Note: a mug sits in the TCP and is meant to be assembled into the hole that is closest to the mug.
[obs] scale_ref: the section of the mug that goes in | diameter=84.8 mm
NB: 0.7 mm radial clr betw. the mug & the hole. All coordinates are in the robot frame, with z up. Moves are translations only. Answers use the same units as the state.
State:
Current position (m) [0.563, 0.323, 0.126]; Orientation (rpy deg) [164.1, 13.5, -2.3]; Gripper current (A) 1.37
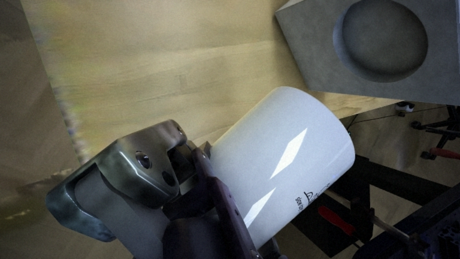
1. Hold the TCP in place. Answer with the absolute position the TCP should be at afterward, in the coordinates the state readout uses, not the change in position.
[0.563, 0.323, 0.126]
